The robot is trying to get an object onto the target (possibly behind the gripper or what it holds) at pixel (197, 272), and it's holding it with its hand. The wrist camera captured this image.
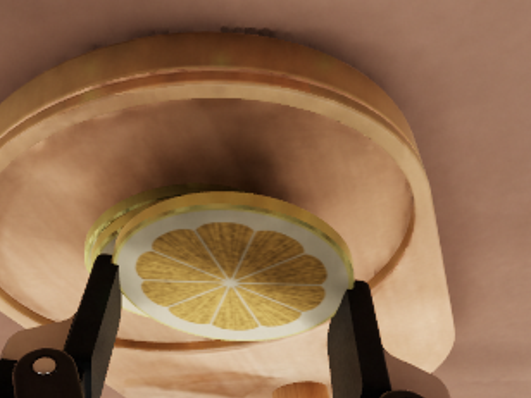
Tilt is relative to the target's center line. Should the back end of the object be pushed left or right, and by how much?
Right, 10°
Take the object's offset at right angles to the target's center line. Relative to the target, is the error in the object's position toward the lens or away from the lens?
Toward the lens
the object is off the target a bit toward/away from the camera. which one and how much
toward, 16.2 mm
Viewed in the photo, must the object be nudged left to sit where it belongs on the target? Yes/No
Yes
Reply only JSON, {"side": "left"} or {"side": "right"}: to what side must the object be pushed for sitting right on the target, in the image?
{"side": "left"}
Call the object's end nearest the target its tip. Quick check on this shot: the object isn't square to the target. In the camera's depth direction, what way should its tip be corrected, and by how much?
Toward the camera, 3°
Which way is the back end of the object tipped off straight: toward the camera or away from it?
The back end is tipped toward the camera.
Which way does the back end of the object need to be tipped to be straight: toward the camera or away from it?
The back end needs to be tipped away from the camera.
